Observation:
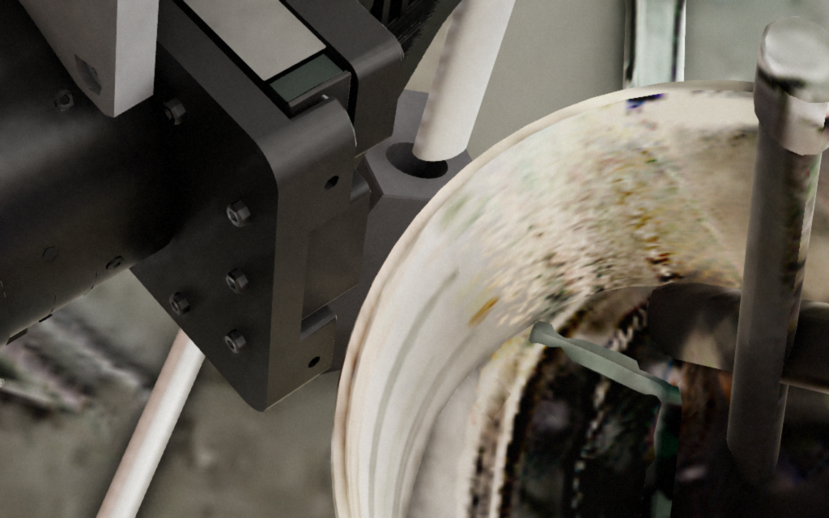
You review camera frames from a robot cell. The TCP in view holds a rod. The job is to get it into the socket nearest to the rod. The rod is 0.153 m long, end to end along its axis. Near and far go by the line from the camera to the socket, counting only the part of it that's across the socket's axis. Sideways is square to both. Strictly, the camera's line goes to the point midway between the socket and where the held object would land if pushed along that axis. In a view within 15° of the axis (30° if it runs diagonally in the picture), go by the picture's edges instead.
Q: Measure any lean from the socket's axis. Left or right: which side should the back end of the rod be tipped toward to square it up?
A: Right
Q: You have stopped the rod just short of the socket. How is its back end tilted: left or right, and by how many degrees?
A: Left, 14°
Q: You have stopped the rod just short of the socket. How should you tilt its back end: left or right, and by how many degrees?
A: Right, 14°
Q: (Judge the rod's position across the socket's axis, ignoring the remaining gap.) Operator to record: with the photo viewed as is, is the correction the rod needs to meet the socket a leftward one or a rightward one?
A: Leftward
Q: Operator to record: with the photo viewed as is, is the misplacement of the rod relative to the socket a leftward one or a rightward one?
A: Rightward
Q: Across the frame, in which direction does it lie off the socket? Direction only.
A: right
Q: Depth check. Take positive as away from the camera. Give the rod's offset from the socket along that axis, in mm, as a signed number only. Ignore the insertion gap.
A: -2
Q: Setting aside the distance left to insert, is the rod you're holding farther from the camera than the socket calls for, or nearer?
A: Nearer
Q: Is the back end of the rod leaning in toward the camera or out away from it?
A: toward
